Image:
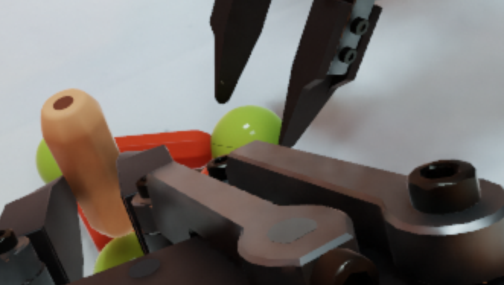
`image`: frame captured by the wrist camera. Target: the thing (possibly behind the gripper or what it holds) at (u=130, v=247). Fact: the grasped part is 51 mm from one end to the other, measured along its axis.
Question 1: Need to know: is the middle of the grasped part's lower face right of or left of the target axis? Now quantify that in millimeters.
0.6 mm left
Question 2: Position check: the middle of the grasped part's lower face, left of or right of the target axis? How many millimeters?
0.6 mm left
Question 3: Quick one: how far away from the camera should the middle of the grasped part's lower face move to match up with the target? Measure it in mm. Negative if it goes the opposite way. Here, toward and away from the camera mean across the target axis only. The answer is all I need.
-2.6
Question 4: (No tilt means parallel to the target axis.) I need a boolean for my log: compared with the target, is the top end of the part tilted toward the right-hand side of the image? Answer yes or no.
no
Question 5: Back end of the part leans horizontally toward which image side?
Left
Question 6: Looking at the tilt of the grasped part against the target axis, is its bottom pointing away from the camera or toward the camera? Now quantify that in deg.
1° away
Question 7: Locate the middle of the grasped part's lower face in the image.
[120, 223]
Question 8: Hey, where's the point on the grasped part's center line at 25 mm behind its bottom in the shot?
[95, 170]
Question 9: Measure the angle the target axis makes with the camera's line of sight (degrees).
43
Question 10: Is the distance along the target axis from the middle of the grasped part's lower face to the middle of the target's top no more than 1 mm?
no
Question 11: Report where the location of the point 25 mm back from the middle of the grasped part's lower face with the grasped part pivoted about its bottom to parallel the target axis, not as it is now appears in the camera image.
[102, 166]
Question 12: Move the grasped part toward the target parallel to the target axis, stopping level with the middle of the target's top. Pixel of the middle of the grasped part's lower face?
[126, 242]
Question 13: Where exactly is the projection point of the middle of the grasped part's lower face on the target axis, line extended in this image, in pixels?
[123, 227]
